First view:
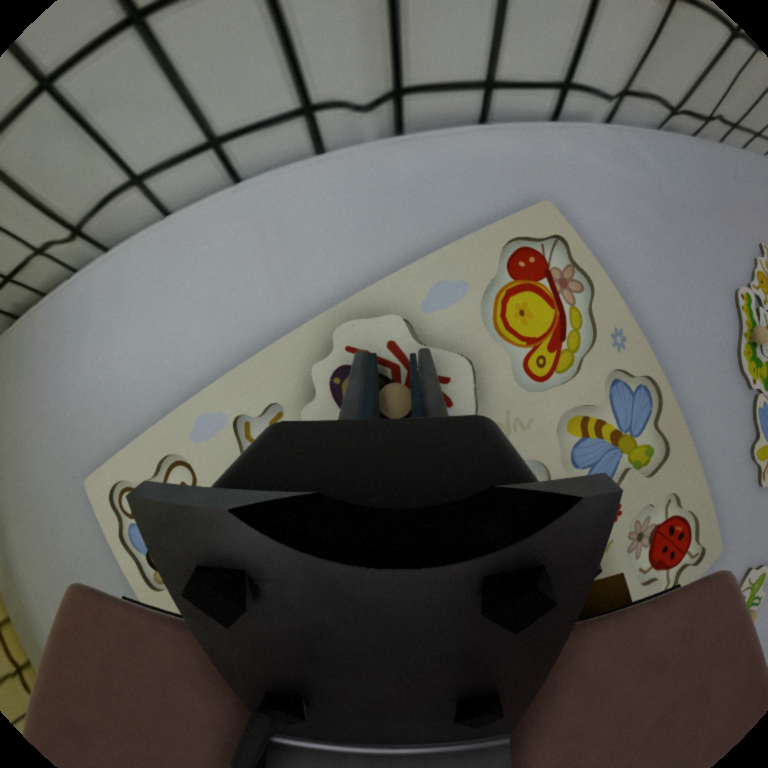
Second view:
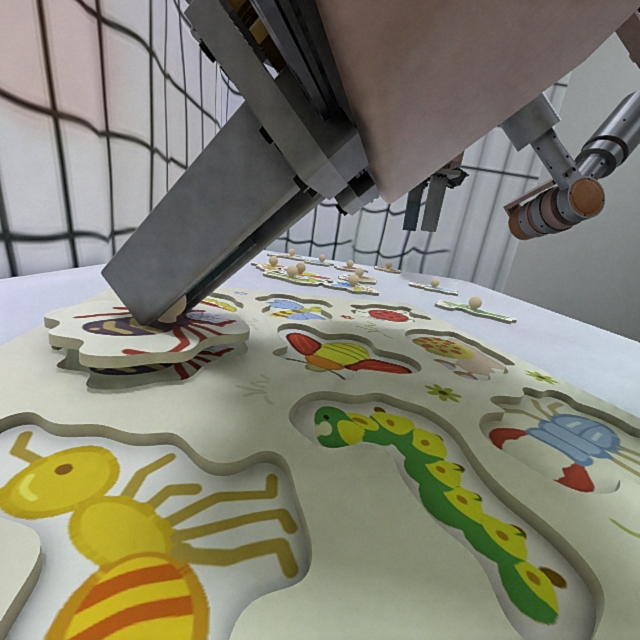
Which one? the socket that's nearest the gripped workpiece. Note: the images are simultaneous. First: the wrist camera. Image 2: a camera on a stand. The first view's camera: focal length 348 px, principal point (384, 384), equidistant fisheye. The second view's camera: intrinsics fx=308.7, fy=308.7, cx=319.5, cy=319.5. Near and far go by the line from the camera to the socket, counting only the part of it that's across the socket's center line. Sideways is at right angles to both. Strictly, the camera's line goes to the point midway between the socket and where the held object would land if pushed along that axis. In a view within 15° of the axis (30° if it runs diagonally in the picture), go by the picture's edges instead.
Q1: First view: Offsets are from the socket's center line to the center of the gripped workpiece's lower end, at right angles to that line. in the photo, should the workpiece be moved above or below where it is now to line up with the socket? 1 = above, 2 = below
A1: 1

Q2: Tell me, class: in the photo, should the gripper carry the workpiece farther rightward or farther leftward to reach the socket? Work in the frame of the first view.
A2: It should carry it farther rightward.

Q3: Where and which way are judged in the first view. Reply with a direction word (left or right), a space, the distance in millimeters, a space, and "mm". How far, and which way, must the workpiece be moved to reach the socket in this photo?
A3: right 3 mm

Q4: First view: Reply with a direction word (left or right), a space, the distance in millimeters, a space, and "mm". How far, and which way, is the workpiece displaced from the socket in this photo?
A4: left 3 mm
